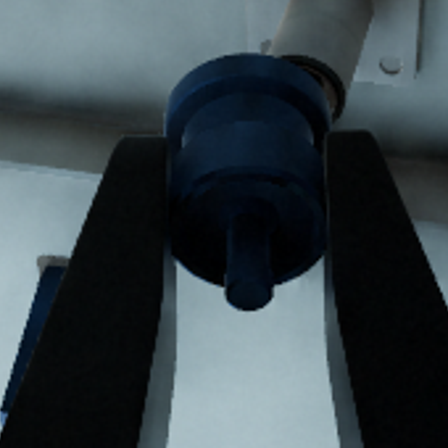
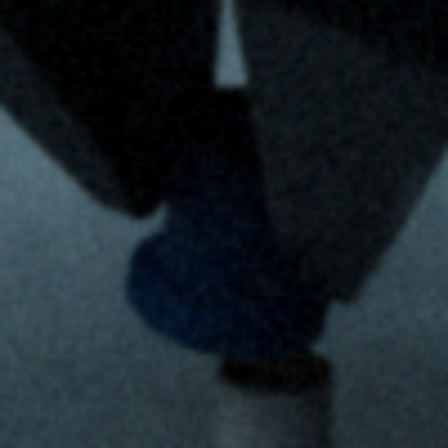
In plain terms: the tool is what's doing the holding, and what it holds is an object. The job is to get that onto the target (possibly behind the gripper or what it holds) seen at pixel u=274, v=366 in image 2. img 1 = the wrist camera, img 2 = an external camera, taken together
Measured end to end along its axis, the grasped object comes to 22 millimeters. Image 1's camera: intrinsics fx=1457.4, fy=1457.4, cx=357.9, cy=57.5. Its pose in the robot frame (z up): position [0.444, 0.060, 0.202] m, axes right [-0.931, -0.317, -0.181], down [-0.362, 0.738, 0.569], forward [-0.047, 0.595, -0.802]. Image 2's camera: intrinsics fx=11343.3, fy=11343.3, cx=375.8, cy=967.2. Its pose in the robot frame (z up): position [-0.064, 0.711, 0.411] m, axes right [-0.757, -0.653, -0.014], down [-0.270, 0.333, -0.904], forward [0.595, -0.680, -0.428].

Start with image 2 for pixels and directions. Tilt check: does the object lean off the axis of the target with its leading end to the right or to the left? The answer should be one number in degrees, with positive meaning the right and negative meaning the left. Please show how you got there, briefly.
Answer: Leading end at [223, 312]
10 mm back along its center line: [251, 192]
If it were straight, that would be at [220, 183]
The difference has a component of 31.0 px to the right
At about 13.92 px/mm, that's 31.0 / 13.92 = 2.2 mm
Its back end leans asin(2.2 / 10) = 13° that way, so its leading end points to the left
=> -13
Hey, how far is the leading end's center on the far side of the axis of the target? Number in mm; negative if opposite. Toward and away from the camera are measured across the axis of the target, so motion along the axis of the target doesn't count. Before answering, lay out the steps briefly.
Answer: Image 2: leading end at [223, 312], target at [274, 366]
Image 1: leading end at [247, 117], target at [299, 96]
Let g be the gap along the axis, d the offset away from image 2's camera, and s the offset to the right in image 2
s ≈ -3.7 mm
In image 2 it looks 3.9 mm out along the axis: 0.93 g + 0.38 d = 3.9
In image 1 it looks 3.3 mm out along the axis: 0.63 g - 0.6 d - 0.5 s = 3.3
Solving: g = 3.6 mm, d = 1.4 mm
=> 1.4
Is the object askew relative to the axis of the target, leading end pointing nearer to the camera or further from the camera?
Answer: Further
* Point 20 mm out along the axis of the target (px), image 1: [246, 244]
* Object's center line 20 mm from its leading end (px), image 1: [248, 275]
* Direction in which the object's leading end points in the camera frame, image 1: [-0.07, -0.58, 0.81]
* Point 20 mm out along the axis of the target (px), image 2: [269, 107]
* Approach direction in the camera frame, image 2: [0.01, 0.90, 0.43]
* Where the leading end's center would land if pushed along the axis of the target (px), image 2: [224, 360]
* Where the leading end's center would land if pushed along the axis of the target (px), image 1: [257, 92]
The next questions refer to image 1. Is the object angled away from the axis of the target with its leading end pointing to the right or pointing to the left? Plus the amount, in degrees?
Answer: Left, 14°
